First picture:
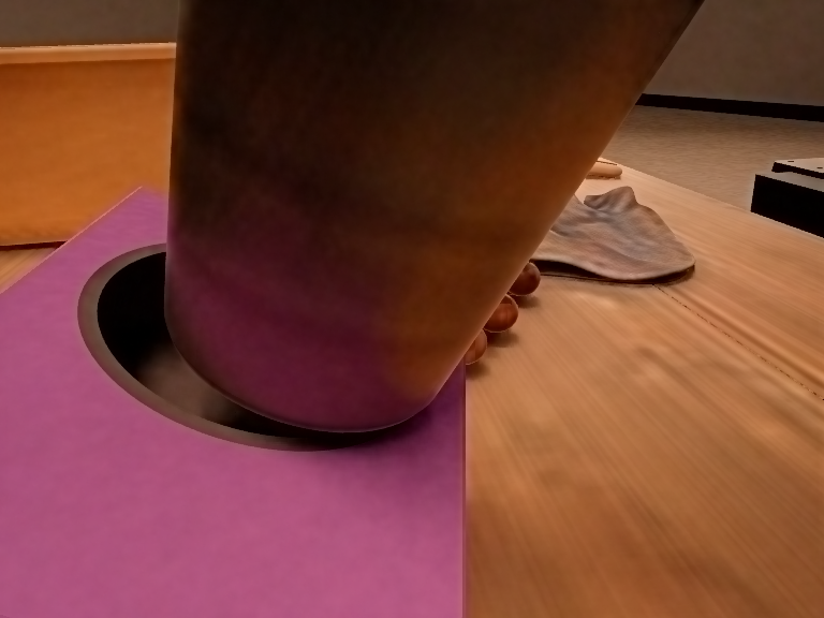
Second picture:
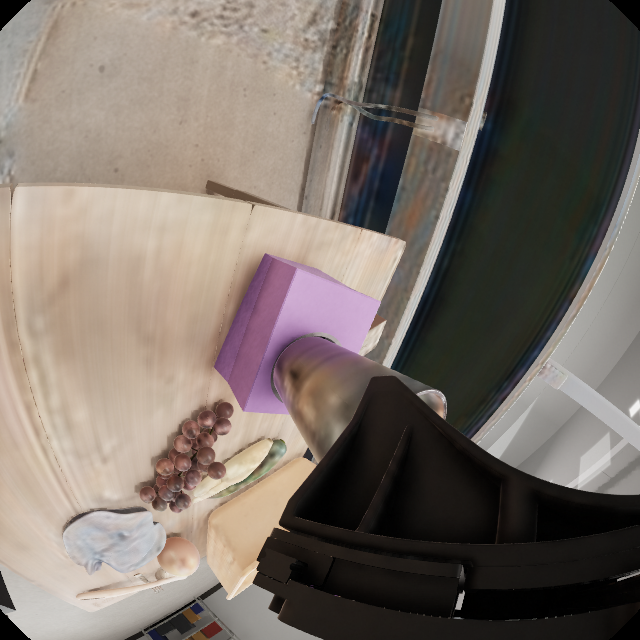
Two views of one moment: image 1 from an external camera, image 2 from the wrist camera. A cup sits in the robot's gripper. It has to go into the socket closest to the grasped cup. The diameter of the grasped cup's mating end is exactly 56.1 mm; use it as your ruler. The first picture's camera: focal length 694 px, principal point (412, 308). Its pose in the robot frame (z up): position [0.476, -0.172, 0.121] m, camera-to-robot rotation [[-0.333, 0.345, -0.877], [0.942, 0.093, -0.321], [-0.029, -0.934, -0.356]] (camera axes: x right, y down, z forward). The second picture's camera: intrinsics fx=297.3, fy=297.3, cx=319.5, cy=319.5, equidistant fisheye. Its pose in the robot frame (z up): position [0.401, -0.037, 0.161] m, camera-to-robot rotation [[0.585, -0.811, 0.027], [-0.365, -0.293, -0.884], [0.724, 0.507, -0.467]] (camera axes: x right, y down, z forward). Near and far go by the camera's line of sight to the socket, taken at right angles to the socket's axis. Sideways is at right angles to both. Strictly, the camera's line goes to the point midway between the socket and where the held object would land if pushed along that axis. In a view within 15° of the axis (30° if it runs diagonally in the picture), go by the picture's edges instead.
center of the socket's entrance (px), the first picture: (262, 329)
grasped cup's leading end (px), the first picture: (307, 341)
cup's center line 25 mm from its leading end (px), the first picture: (347, 223)
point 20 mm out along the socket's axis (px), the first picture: (292, 238)
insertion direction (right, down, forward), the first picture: [-0.36, 0.81, 0.46]
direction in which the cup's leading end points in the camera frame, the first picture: [-0.34, 0.81, 0.47]
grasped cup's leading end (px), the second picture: (304, 367)
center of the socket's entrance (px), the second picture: (309, 371)
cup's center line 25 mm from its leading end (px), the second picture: (322, 385)
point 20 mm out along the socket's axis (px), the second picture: (323, 384)
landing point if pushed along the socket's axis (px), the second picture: (302, 365)
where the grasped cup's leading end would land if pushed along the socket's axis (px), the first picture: (302, 354)

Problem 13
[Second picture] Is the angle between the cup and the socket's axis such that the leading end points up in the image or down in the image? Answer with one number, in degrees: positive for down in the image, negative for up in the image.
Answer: 1

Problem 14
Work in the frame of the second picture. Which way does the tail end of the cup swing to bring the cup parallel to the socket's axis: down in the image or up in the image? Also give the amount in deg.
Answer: 1 degree down

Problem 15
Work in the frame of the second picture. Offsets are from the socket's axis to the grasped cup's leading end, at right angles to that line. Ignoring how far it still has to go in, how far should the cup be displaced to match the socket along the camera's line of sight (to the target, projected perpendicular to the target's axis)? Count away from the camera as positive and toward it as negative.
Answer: +9.2 mm

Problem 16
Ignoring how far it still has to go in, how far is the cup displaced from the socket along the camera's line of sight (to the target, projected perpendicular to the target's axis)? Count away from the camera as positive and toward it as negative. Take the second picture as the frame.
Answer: -9.2 mm

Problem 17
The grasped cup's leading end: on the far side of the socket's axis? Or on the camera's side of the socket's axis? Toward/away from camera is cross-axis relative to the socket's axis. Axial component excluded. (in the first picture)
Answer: camera's side

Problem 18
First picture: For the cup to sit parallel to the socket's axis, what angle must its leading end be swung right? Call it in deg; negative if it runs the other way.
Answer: -1
